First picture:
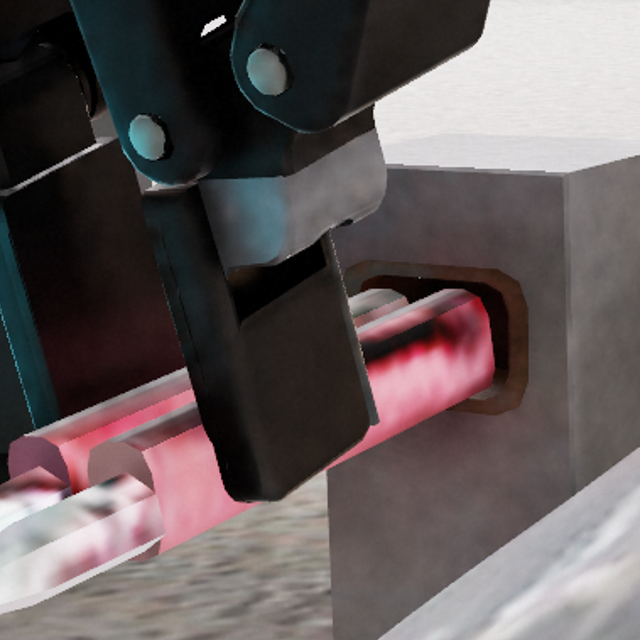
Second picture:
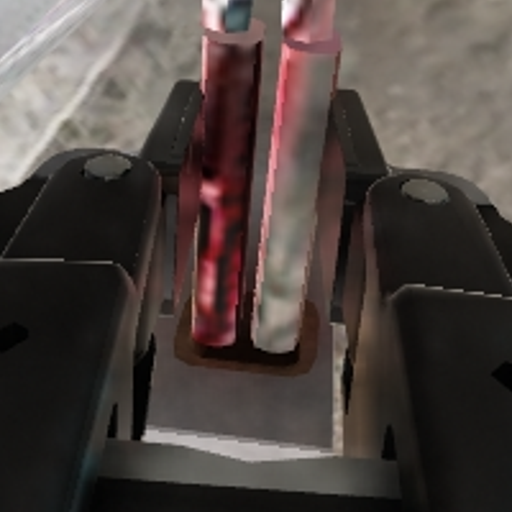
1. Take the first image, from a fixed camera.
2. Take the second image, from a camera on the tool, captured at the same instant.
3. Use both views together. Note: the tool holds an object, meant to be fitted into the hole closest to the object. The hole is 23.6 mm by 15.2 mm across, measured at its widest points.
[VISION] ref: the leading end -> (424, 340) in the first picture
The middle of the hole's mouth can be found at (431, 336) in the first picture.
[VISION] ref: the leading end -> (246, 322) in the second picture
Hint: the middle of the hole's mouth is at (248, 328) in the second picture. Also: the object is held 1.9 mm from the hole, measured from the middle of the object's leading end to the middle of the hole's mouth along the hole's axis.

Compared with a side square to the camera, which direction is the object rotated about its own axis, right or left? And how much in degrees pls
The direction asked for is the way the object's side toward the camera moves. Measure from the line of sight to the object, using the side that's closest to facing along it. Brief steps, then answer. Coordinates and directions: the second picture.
Across its leading end, its midline runs from (194, 317) to (299, 326)
Square to the camera, that would run from (194, 316) to (299, 327)
So it's rolled about 1° right
=> right, 1 degree
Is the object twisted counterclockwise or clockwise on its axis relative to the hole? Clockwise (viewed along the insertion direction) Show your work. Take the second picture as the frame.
Across its leading end, its midline runs from (194, 317) to (299, 326)
Matched to the hole, that would run from (195, 314) to (299, 330)
So it's rolled about 5° counterclockwise
=> counterclockwise
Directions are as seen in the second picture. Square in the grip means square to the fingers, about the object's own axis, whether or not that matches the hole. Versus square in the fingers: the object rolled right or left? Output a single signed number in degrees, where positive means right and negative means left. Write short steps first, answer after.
Across its leading end, its midline runs from (194, 317) to (299, 326)
Square in the fingers, that would run from (194, 317) to (299, 326)
So it's rolled about 0°
=> 0
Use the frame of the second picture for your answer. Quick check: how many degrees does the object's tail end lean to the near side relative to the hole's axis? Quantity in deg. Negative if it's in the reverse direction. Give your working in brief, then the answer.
Leading end at (246, 322)
50 mm back along its center line: (267, 105)
If it were straight, that would be at (248, 119)
The difference has a component of 15.6 px to the far side
At about 3.21 px/mm, that's 15.6 / 3.21 = 4.9 mm
Its tail end leans asin(4.9 / 50) = 6° that way, so its leading end points to the near side
=> -6
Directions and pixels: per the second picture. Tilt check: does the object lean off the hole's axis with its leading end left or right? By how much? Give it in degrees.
left, 4 degrees
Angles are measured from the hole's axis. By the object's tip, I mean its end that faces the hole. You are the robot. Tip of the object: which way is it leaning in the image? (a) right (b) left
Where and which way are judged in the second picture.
b
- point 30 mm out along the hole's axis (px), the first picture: (292, 381)
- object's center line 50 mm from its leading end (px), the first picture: (164, 461)
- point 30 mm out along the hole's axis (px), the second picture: (249, 218)
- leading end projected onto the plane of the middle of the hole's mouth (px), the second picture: (246, 328)
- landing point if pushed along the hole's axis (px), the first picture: (433, 337)
